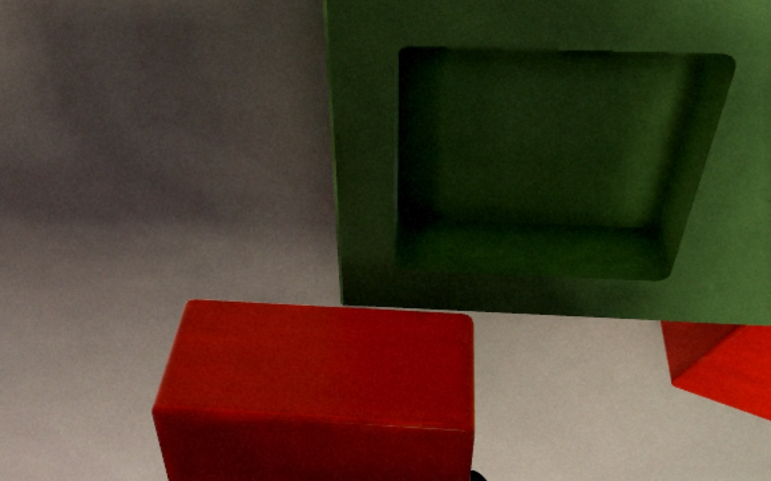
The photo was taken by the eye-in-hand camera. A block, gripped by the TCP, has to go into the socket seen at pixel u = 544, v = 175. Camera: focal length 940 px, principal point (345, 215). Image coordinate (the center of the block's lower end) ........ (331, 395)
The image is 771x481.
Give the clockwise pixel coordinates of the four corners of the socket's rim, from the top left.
(394, 45), (740, 54), (668, 281), (393, 269)

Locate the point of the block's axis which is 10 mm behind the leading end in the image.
(322, 467)

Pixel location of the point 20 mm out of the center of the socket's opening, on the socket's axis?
(556, 312)

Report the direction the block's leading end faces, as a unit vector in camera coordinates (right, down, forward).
[0.10, -0.65, 0.76]

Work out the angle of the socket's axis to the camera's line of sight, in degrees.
43 degrees

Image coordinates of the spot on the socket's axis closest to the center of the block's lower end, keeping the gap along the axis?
(554, 289)

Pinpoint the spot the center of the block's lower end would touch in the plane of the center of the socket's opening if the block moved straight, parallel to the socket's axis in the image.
(344, 287)

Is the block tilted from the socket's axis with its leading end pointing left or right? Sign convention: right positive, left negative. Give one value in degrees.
0

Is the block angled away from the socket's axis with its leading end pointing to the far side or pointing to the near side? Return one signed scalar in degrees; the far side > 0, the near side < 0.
4

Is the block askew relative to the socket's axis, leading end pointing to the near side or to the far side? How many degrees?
far side, 4 degrees

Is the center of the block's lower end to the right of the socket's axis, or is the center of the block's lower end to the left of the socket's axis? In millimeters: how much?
left, 24 mm

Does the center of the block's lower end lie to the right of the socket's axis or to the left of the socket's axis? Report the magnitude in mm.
left, 24 mm

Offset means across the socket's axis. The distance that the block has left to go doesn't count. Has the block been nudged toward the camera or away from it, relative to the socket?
Away from it

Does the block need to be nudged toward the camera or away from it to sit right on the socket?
Toward it
